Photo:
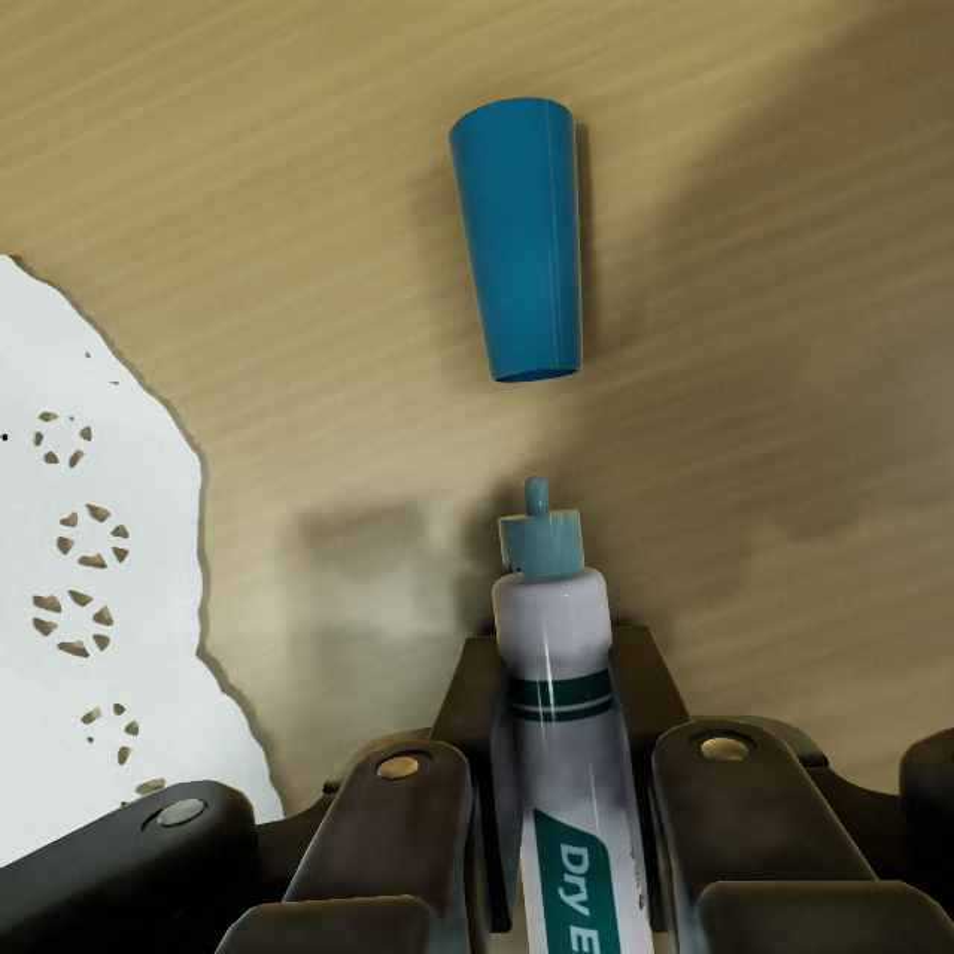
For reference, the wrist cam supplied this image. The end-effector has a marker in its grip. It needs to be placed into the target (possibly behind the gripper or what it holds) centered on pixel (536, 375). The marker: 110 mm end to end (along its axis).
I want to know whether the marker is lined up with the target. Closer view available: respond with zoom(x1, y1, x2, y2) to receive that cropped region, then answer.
zoom(300, 250, 770, 720)
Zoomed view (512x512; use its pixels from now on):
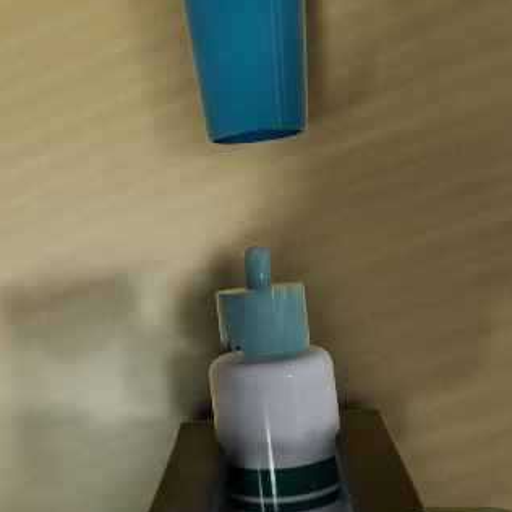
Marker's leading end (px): [254, 245]
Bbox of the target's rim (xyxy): [212, 128, 302, 143]
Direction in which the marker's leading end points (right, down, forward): [-0.12, -0.99, 0.00]
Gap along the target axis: 14.0 mm
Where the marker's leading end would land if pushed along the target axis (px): [243, 140]
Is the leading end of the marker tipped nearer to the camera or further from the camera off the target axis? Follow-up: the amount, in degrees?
Further, 1 deg
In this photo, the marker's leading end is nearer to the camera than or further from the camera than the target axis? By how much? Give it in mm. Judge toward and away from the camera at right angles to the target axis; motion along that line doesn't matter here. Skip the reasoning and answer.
Further, 2.0 mm
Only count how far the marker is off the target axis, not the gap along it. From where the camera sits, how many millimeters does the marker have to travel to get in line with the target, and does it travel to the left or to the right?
1.9 mm, to the right
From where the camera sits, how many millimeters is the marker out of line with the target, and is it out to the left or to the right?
1.9 mm, to the left
